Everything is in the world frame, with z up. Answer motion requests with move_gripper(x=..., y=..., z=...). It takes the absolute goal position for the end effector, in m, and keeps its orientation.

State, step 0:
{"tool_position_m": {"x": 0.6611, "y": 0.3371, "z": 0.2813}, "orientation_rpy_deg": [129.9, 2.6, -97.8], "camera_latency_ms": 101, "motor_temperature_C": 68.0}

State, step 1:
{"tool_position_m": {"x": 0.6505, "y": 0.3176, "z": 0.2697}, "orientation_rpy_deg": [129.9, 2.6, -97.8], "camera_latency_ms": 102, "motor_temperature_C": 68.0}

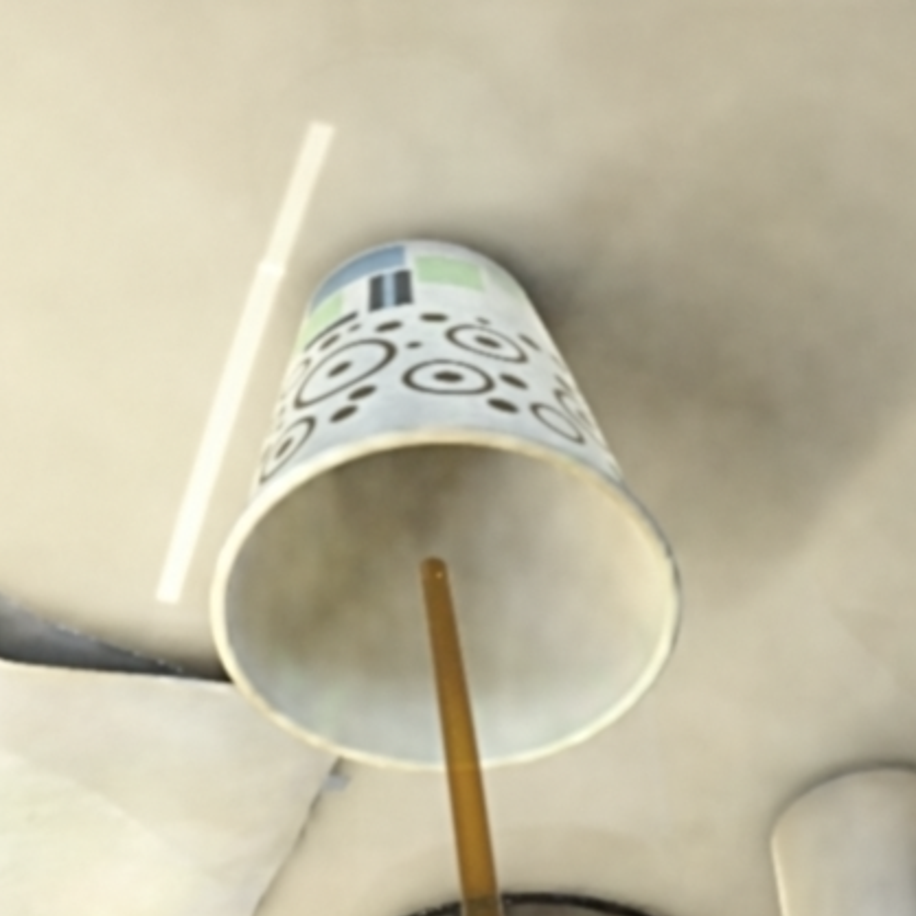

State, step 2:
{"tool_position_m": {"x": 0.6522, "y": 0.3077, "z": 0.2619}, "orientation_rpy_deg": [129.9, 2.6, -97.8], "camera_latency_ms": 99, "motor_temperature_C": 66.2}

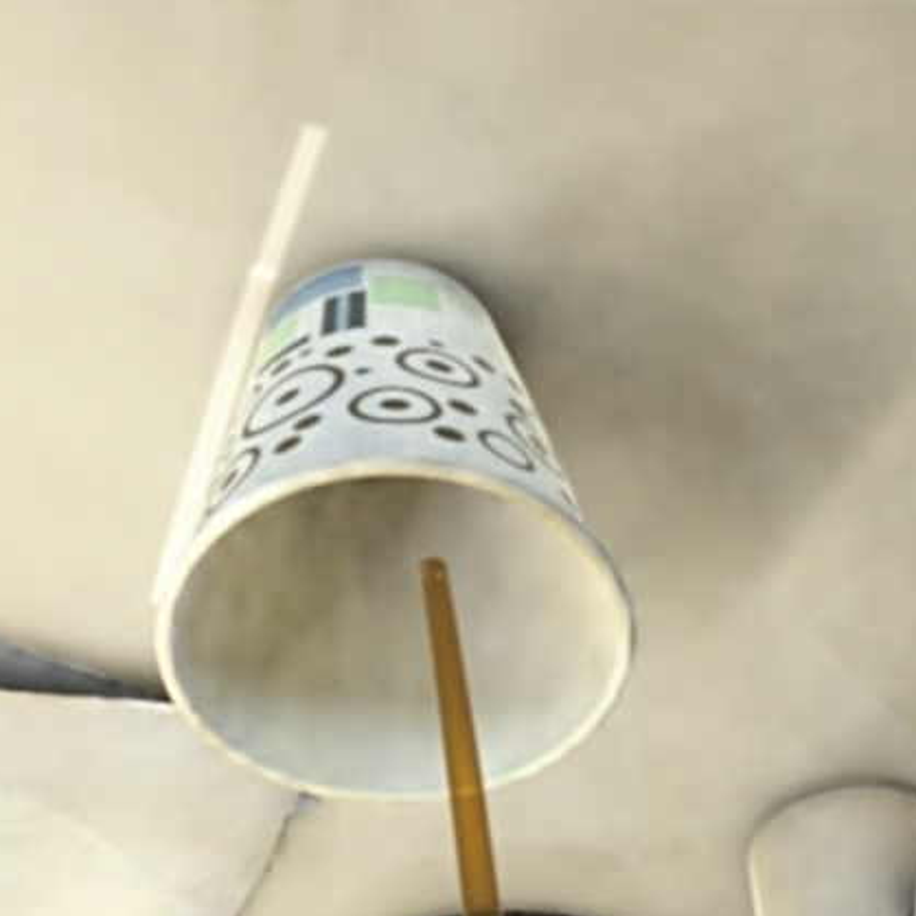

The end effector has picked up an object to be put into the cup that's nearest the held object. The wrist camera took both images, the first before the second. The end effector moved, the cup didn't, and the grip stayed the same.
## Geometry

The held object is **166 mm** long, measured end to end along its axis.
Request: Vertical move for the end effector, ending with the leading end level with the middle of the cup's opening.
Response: move_gripper(x=0.6522, y=0.3077, z=0.2454)
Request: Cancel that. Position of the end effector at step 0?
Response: {"x": 0.6611, "y": 0.3371, "z": 0.2813}
